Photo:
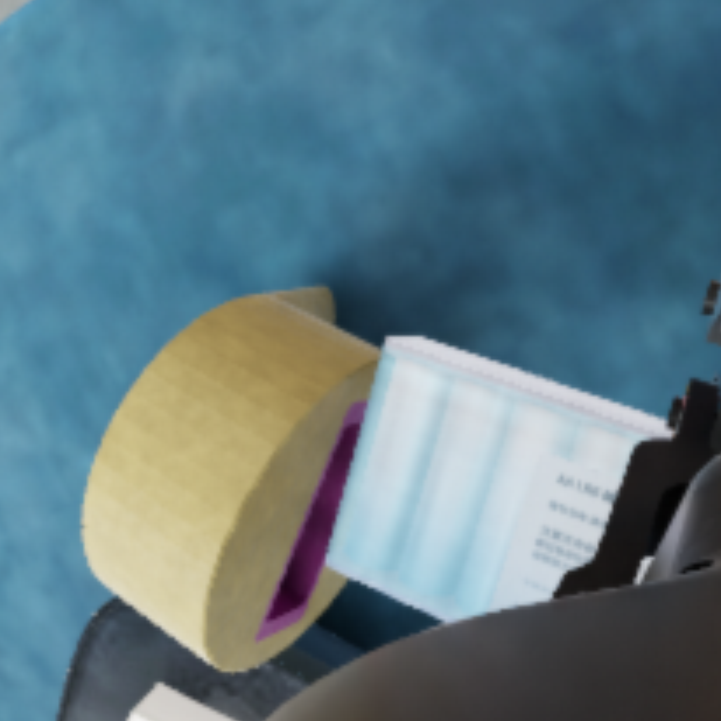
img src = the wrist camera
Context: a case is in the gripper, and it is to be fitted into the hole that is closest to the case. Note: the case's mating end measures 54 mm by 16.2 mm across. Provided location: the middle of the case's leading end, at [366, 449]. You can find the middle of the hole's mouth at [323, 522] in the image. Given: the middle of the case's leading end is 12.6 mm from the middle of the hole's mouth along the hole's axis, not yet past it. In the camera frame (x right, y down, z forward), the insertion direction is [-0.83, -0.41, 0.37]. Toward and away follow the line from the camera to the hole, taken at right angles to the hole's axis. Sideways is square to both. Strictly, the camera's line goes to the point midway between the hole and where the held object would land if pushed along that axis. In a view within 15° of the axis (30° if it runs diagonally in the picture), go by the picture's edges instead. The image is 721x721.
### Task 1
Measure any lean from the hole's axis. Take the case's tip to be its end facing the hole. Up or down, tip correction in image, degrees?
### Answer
Up 6°
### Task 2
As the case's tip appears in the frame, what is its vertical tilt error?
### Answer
Tip tilted down
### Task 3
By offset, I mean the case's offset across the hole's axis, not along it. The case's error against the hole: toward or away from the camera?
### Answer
Toward
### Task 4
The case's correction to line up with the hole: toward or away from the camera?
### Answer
Away
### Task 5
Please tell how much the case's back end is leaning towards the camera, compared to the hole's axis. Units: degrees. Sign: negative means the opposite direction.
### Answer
5
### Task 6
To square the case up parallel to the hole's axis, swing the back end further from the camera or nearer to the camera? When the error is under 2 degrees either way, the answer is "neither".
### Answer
further
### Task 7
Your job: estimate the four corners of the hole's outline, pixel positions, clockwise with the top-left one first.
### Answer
[345, 425], [382, 418], [304, 604], [264, 624]
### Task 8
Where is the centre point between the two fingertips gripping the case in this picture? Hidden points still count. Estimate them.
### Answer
[681, 570]
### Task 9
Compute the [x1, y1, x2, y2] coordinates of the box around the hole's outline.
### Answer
[264, 418, 382, 624]
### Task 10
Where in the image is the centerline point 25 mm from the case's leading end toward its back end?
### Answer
[466, 489]
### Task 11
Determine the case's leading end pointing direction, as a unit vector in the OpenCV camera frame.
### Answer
[-0.85, -0.30, 0.42]
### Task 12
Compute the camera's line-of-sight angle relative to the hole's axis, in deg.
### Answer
70
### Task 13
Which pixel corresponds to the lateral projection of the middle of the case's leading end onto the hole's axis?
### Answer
[362, 545]
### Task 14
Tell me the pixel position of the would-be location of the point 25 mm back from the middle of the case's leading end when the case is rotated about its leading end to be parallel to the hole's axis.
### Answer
[463, 501]
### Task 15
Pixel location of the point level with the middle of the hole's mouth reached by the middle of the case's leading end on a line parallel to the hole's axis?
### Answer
[321, 424]
